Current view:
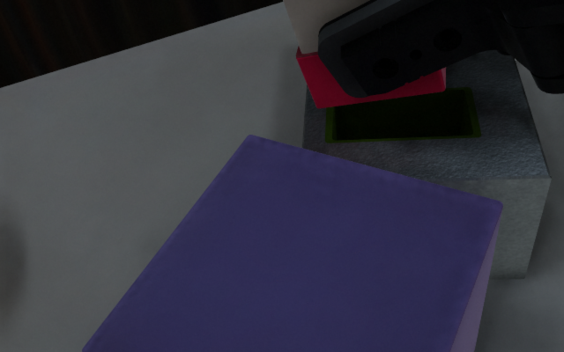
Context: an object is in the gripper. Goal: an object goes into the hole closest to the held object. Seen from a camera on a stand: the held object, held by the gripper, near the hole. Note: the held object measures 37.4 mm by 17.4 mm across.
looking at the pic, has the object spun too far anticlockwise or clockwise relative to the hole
clockwise
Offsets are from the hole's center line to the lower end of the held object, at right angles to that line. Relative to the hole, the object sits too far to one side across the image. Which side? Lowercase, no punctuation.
left
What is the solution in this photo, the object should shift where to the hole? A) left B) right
B
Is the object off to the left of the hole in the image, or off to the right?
It's off to the left.
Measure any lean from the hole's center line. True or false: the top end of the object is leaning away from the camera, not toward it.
False
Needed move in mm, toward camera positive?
-1.0 mm
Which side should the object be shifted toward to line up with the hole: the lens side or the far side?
the far side
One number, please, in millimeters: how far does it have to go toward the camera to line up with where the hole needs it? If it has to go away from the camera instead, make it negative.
-1.0 mm
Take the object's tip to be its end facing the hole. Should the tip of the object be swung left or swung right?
It should be swung left.
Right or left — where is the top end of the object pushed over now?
It is pushed over to the left.
